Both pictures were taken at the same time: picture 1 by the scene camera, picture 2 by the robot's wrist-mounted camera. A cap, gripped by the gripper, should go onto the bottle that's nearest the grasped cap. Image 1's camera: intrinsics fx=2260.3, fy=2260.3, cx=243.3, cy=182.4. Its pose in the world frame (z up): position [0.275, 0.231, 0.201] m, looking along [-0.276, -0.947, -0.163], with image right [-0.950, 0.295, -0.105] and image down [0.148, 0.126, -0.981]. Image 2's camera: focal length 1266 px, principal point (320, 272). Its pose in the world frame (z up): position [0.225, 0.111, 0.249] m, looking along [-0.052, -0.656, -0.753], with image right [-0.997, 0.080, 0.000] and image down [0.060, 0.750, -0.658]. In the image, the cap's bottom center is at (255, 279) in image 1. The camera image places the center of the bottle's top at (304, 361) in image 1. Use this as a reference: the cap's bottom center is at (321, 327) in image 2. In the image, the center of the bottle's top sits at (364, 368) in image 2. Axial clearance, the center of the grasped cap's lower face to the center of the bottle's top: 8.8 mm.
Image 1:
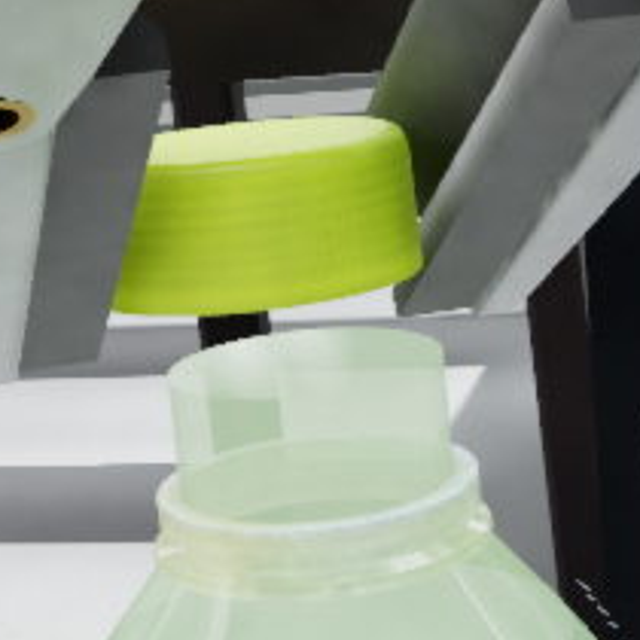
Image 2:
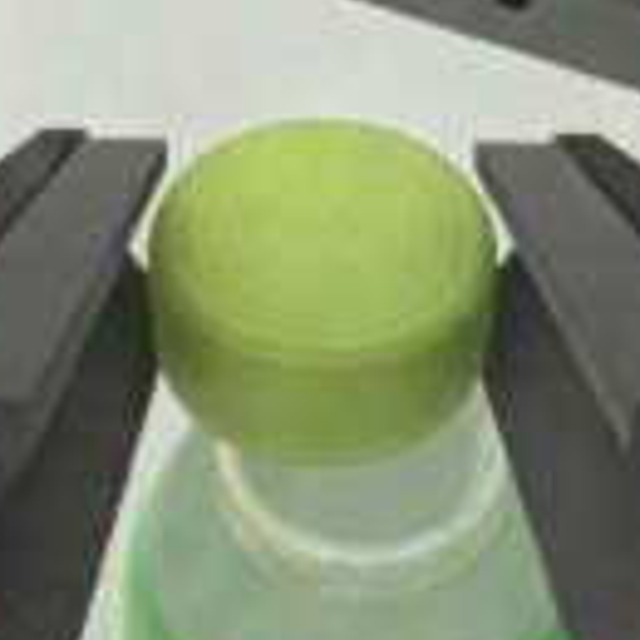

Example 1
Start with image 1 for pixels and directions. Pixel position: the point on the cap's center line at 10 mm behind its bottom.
(243, 170)
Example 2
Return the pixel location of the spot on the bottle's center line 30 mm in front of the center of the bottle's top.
(271, 40)
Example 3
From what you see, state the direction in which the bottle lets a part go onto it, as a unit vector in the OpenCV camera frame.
[0.11, 0.98, 0.16]
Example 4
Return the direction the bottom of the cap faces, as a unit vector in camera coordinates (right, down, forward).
[0.11, 0.99, 0.13]
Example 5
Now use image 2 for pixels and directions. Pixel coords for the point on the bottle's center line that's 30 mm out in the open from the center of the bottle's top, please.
(374, 140)
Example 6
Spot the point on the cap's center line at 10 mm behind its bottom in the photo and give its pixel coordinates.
(322, 251)
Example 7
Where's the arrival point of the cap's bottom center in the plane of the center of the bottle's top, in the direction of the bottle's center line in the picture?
(321, 385)
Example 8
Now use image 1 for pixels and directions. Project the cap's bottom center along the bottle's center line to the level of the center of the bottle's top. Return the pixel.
(265, 373)
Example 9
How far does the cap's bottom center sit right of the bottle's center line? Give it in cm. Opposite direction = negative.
-0.37
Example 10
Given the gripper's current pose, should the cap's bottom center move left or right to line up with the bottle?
right
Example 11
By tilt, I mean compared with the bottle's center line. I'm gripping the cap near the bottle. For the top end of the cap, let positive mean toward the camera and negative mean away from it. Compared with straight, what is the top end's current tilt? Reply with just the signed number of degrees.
-2
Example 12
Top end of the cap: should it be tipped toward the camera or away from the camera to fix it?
toward
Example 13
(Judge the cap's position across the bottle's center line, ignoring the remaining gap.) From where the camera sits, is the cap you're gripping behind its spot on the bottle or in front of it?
In front
